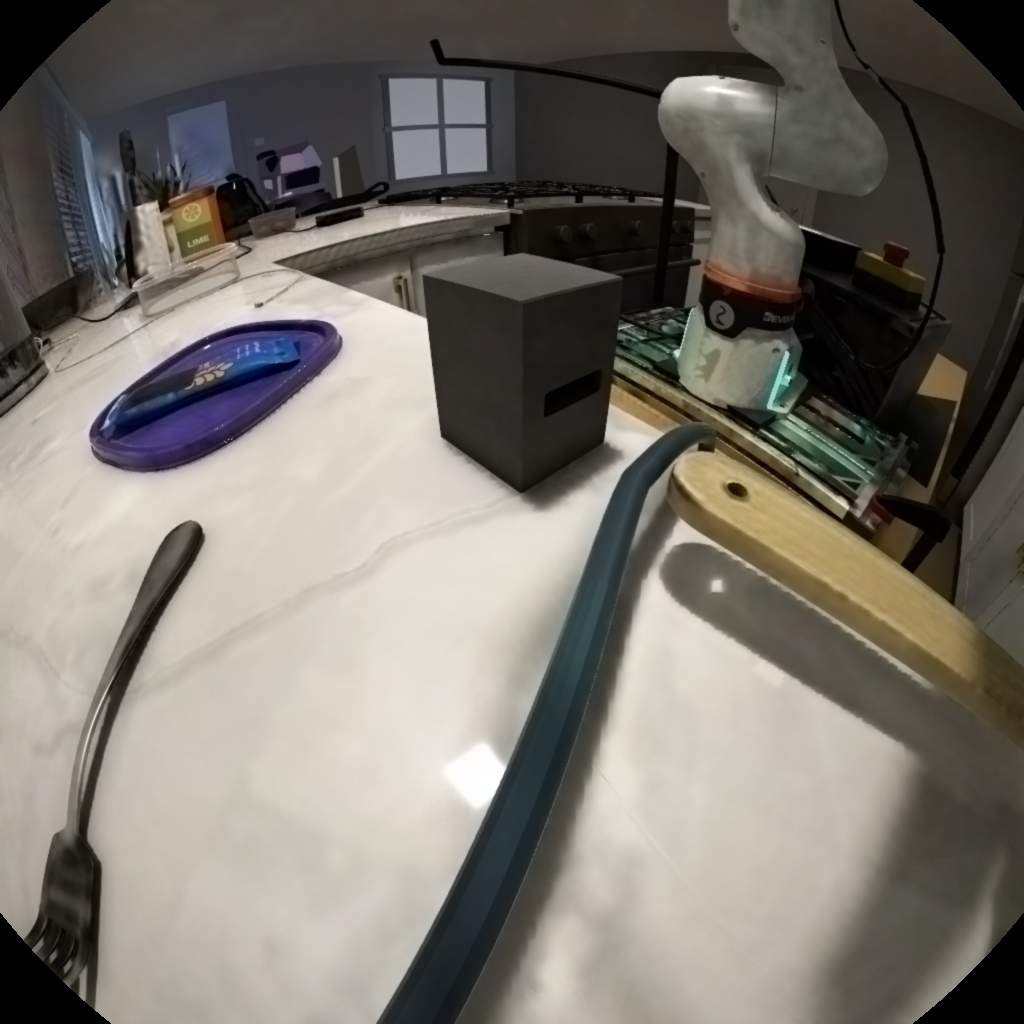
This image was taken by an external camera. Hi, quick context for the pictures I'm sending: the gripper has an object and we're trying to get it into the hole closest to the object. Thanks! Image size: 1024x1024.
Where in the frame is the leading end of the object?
[675, 468]
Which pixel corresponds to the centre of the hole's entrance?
[574, 392]
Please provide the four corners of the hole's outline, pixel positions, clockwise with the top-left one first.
[544, 394], [602, 368], [599, 390], [543, 418]
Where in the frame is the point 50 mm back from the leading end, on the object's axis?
[828, 562]
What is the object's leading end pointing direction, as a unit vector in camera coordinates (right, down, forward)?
[-0.72, -0.50, 0.48]
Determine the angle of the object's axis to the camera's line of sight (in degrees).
76.5°
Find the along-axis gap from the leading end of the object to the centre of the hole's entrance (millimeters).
46.4 mm
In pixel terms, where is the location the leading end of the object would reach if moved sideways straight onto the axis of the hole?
[691, 453]
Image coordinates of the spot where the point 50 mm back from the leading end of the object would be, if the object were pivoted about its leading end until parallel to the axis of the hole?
[828, 566]
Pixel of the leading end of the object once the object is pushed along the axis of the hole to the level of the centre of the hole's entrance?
[555, 402]
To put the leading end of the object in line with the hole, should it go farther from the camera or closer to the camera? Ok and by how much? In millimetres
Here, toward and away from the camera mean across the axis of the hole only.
farther, 7.0 mm
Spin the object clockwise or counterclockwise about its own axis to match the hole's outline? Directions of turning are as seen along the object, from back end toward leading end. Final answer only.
counterclockwise
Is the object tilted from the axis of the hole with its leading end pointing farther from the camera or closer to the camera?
closer
